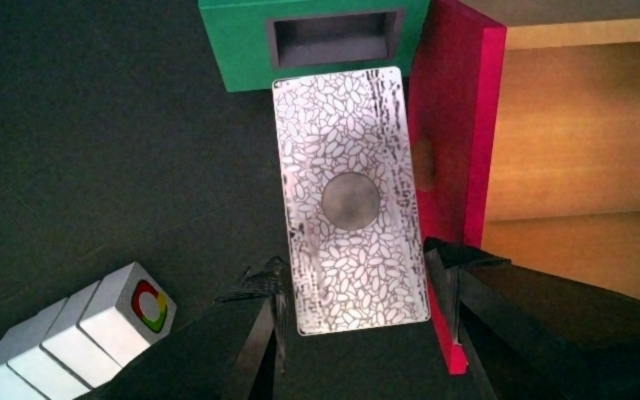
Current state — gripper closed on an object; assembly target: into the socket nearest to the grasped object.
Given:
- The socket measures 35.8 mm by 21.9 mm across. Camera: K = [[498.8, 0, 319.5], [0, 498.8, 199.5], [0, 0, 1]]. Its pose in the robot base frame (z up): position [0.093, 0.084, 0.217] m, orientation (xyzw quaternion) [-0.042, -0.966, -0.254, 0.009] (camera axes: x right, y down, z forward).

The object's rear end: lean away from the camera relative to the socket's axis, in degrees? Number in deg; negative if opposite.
21
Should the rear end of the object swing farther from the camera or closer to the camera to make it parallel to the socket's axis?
Closer
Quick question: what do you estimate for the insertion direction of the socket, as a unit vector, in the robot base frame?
[0.02, -0.65, -0.76]
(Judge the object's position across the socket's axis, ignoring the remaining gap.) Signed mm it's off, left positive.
1.7 mm
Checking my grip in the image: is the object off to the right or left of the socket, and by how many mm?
Left, 1.7 mm
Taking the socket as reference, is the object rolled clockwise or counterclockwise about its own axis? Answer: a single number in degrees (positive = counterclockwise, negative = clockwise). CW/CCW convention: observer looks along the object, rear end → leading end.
1
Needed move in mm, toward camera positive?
-3.8 mm
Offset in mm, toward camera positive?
3.8 mm
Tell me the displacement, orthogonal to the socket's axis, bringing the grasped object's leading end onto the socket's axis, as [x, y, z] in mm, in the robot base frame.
[-1.9, 2.8, -2.5]
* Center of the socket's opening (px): (334, 40)
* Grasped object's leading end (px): (333, 80)
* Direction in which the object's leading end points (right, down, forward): [-0.12, -0.99, -0.02]
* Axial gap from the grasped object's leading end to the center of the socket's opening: 16.5 mm
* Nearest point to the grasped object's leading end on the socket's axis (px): (340, 86)
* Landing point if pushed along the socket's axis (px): (328, 33)
